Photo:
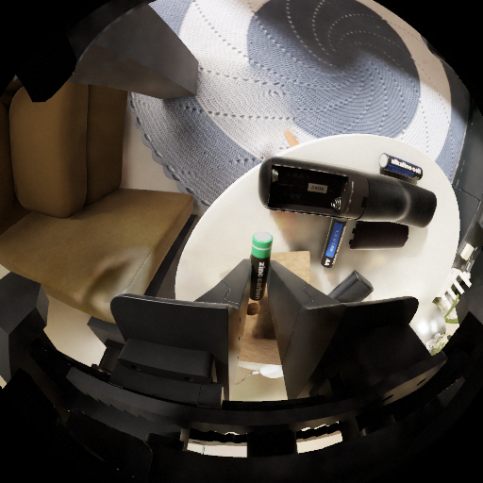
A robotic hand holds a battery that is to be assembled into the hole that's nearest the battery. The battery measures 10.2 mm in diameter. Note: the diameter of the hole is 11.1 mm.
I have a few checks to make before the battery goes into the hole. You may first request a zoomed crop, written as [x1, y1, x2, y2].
[210, 230, 310, 330]
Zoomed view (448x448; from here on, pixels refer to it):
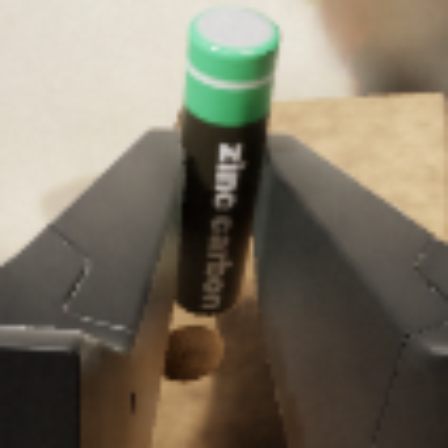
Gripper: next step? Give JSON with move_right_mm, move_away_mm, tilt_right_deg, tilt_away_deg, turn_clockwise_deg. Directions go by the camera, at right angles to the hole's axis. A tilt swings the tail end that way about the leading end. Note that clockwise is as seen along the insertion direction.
{"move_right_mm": -4.6, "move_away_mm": 1.3, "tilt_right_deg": -14, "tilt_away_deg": 5, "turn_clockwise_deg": 0}
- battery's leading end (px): [204, 295]
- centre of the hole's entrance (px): [188, 353]
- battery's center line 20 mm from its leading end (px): [217, 191]
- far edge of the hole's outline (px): [180, 326]
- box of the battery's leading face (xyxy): [168, 269, 239, 323]
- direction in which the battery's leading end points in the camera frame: [-0.03, 0.83, 0.55]
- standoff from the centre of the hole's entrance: 13.0 mm
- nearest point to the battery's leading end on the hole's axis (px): [170, 298]
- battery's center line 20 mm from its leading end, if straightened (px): [176, 191]
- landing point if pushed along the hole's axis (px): [219, 351]
